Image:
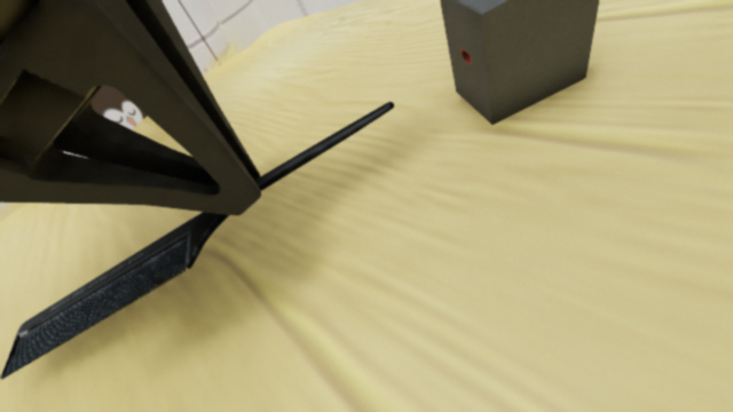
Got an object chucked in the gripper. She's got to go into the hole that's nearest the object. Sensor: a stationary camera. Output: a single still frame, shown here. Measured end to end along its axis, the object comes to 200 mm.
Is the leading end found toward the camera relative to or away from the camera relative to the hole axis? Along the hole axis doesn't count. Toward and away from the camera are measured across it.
toward

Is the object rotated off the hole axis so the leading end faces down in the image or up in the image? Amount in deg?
3.1° up
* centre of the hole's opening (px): (466, 56)
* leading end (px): (393, 103)
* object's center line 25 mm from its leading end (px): (340, 135)
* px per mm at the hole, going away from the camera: 1.0
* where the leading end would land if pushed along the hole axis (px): (472, 62)
